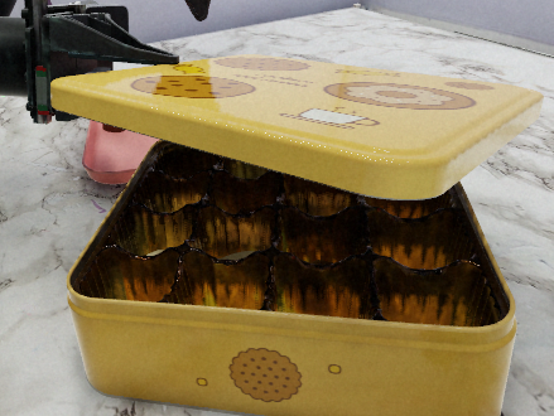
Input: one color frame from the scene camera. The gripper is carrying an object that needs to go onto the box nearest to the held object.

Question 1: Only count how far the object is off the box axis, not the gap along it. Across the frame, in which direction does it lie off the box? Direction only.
right
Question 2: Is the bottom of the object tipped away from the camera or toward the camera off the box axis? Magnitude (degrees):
Toward, 8°
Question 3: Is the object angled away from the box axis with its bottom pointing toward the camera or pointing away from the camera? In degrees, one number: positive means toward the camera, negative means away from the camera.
+8
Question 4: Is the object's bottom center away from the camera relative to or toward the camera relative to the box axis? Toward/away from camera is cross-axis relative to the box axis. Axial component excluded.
Away
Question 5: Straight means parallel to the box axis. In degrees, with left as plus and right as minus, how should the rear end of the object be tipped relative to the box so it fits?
+8°
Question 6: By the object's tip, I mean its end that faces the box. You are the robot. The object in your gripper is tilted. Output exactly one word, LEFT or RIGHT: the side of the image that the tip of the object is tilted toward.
LEFT
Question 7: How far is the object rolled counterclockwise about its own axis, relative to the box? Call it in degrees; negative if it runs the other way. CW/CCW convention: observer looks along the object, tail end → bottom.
-27
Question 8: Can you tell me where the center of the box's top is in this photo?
[276, 198]
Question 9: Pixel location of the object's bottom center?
[293, 109]
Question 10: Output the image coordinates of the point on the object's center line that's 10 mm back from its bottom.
[295, 90]
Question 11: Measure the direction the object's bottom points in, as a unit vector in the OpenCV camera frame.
[-0.02, 0.95, 0.32]
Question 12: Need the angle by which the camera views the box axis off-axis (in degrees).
60°
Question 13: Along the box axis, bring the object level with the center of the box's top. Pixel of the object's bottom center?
[295, 188]
